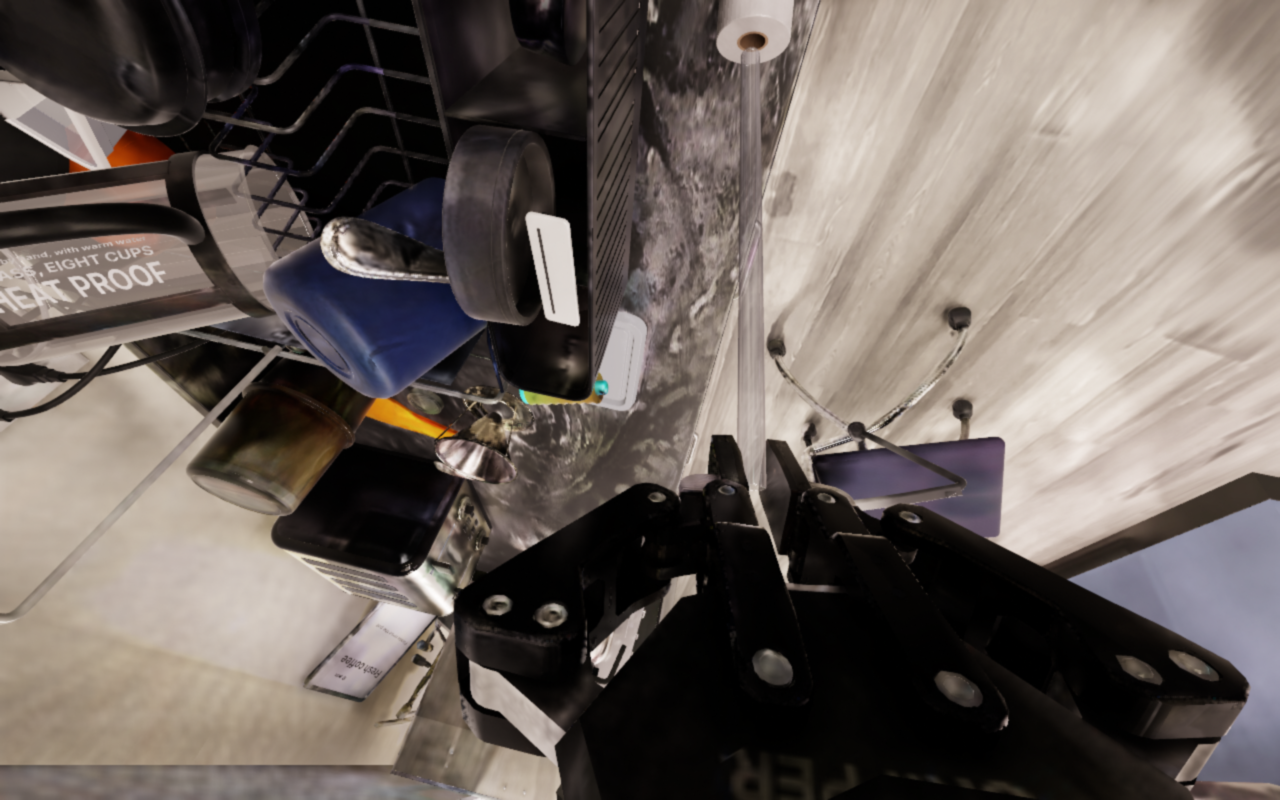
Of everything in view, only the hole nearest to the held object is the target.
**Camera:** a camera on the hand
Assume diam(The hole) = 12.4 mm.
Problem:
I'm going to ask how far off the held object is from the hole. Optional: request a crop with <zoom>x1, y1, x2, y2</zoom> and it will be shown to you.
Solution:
<zoom>670, 10, 820, 160</zoom>
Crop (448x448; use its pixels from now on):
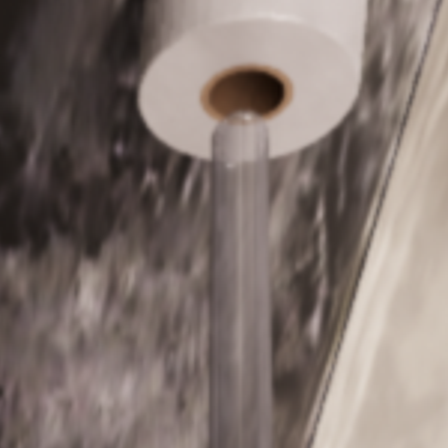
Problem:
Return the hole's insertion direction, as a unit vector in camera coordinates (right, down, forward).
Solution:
[0.07, -0.99, -0.09]
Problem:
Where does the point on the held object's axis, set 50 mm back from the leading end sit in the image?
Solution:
x=240, y=348
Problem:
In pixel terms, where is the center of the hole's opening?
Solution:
x=246, y=95
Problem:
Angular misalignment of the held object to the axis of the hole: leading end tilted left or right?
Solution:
left
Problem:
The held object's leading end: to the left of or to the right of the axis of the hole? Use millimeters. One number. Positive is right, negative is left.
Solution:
-0.5
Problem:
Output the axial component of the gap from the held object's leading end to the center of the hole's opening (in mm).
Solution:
7.2 mm
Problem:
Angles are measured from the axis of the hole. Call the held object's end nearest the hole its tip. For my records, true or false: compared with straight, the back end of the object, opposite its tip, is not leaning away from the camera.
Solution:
True
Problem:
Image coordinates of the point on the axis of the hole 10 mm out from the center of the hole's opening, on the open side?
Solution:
x=241, y=158
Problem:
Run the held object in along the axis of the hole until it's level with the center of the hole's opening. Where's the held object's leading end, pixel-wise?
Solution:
x=243, y=93
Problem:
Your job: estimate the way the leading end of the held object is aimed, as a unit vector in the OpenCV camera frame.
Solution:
[0.09, -0.92, 0.39]
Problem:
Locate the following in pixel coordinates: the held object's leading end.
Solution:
x=239, y=139
